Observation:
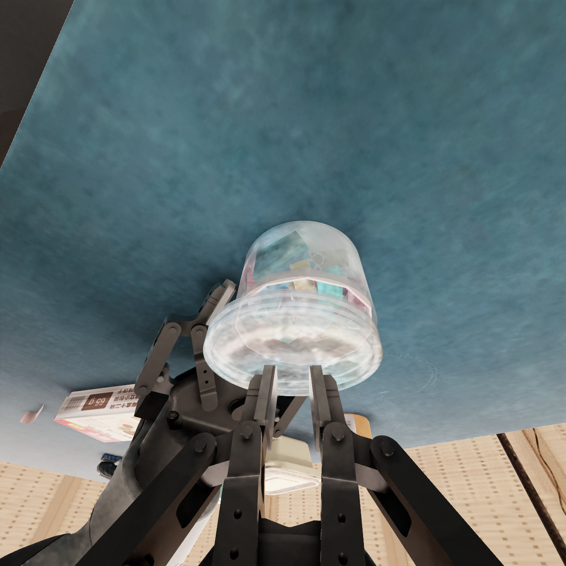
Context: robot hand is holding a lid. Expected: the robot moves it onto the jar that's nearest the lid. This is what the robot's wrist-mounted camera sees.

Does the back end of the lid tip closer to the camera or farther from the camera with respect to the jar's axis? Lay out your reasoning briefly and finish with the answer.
Leading end at [291, 344]
10 mm back along its center line: [291, 359]
If it were straight, that would be at [291, 359]
The difference has a component of 0.6 px farther from the camera
At about 0.93 px/mm, that's 0.6 / 0.93 = 0.6 mm
Its back end leans asin(0.6 / 10) = 3° that way, so its leading end points closer to the camera
Final answer: farther

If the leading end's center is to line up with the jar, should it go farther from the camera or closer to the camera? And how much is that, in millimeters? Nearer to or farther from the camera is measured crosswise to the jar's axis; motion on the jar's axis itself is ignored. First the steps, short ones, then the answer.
Leading end at [291, 344], jar at [304, 328]
Gap along the axis ≈ 17.9 mm
Pushed straight on, it lands at [292, 321]
Its miss has a component of 6.9 px closer to the camera
Scale that way ≈ 0.94 px/mm
Offset = 6.9 / 0.94 = 7.3 mm
Final answer: farther, 7.3 mm

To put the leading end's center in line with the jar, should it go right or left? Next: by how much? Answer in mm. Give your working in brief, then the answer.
Leading end at [291, 344], jar at [304, 328]
Gap along the axis ≈ 17.9 mm
Pushed straight on, it lands at [292, 321]
Its miss has a component of 11.7 px left
Scale that way ≈ 1.49 px/mm
Offset = 11.7 / 1.49 = 7.9 mm
Final answer: right, 7.9 mm
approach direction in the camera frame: [0.04, -0.67, 0.74]
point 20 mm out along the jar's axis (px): [304, 354]
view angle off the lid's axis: 60 degrees
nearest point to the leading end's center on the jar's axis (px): [304, 351]
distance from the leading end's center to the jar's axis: 10.7 mm
